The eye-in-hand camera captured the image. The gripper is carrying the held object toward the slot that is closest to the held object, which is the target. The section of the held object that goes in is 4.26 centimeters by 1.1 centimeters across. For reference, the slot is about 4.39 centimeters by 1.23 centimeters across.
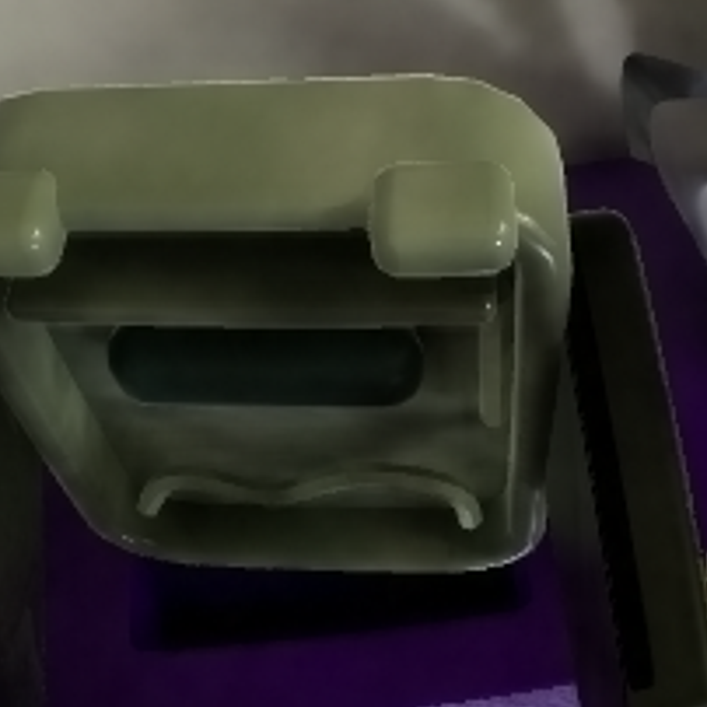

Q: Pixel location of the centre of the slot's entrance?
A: [325, 585]

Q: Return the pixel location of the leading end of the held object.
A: [326, 525]

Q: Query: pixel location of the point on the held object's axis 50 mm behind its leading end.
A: [245, 200]

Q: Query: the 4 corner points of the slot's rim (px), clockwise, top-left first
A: [130, 555], [515, 510], [534, 606], [128, 652]

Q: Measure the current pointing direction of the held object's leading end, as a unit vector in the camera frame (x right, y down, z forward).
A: [0.13, 0.71, 0.69]

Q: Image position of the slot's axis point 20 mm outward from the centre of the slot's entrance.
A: [303, 497]

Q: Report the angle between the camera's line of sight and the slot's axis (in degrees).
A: 26°

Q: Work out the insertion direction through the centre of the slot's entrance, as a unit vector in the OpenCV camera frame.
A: [0.13, 0.76, 0.64]

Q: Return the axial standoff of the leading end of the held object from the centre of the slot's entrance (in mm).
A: 14 mm

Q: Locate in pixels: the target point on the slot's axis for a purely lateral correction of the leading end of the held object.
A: [310, 525]

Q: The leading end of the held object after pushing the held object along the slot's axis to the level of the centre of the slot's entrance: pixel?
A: [340, 585]

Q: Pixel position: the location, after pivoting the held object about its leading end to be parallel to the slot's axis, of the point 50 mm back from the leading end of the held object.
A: [246, 163]

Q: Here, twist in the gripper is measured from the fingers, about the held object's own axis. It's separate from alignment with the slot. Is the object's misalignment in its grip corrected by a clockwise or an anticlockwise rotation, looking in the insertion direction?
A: Anticlockwise

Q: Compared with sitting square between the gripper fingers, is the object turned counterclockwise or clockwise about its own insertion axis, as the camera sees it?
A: Clockwise

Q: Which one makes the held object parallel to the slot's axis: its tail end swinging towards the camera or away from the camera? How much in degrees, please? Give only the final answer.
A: away, 4°

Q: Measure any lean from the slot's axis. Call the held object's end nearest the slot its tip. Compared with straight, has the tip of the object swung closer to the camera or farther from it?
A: farther

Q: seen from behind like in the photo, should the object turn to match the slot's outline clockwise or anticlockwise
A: anticlockwise
